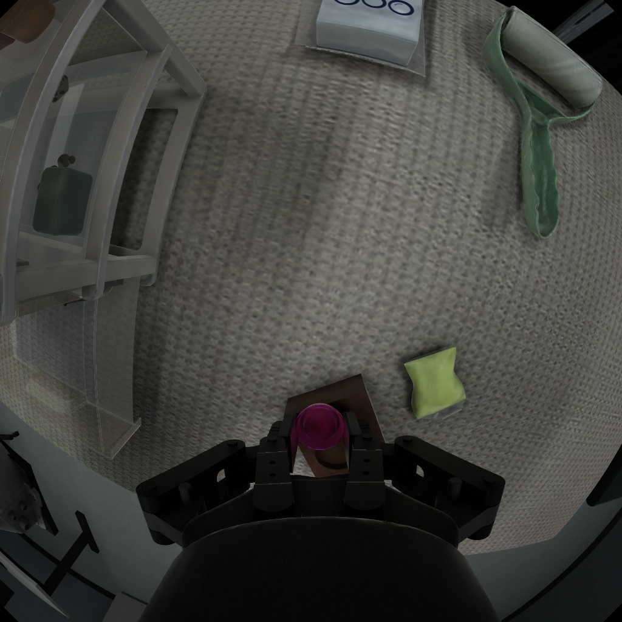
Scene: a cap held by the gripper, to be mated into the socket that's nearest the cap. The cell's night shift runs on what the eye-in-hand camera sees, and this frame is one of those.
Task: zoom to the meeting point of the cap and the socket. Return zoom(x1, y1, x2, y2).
zoom(250, 290, 430, 470)
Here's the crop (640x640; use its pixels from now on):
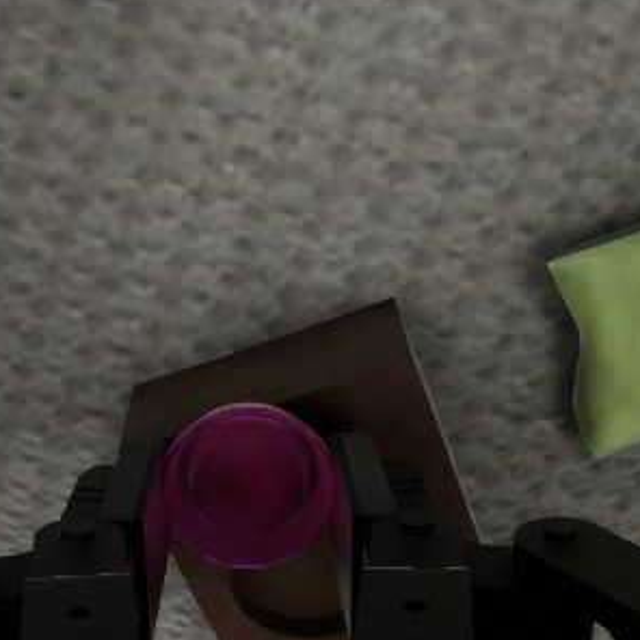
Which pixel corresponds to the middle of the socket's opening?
(313, 578)
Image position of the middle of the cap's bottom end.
(248, 467)
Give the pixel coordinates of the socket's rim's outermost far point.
(314, 637)
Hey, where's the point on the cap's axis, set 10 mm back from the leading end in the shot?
(248, 491)
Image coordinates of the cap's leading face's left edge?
(174, 469)
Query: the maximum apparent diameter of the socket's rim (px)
168 px
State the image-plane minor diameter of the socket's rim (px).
125 px
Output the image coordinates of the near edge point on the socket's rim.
(312, 512)
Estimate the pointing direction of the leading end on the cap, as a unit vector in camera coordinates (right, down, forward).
[0.03, -0.04, 1.00]
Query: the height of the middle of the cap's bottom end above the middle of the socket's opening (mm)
7 mm
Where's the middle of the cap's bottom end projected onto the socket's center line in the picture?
(314, 599)
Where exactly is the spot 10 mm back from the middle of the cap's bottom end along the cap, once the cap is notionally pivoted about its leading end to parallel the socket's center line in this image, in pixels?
(247, 499)
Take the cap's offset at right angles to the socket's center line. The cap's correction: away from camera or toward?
Away from the camera.
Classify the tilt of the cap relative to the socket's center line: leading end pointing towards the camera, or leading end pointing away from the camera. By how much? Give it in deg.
Away, 9 degrees
